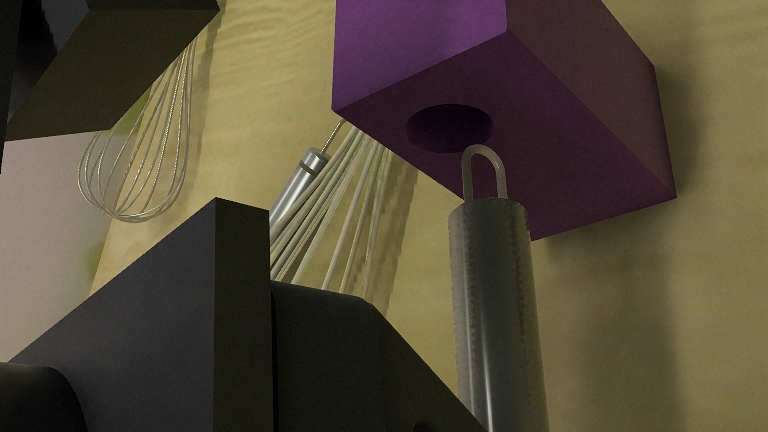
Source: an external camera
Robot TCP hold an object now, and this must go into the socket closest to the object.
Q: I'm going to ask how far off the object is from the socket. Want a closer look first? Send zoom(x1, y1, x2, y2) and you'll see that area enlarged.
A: zoom(330, 80, 650, 400)
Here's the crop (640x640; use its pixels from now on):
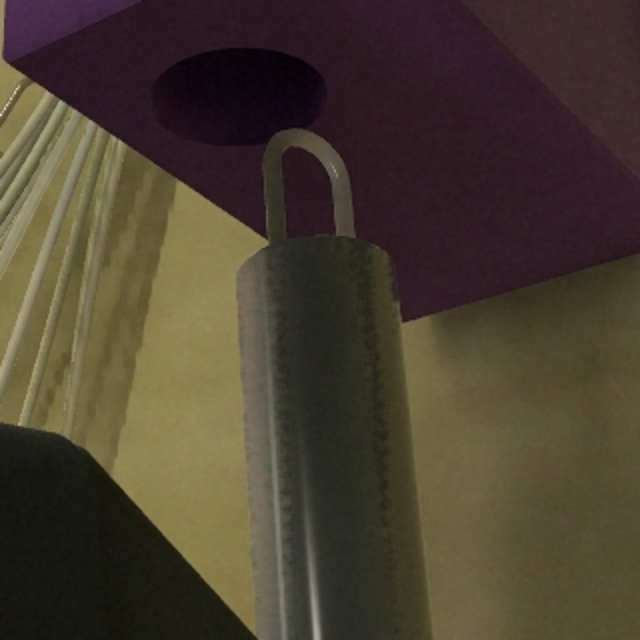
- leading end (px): (303, 131)
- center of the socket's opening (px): (238, 99)
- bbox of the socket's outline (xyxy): [149, 48, 328, 146]
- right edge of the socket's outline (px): (328, 94)
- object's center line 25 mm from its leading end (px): (318, 323)
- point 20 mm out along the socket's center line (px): (243, 251)
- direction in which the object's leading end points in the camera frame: [-0.01, -0.88, 0.47]
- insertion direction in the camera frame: [0.01, -0.89, 0.46]
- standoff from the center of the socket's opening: 2.6 mm
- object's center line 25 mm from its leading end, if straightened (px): (314, 325)
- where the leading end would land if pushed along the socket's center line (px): (302, 112)
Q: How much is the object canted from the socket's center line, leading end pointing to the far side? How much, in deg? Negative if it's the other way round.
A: 1
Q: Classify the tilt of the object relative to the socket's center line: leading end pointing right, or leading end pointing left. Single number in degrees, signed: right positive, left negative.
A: -1
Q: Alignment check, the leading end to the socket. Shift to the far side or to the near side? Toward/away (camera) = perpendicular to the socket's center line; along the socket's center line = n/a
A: near side
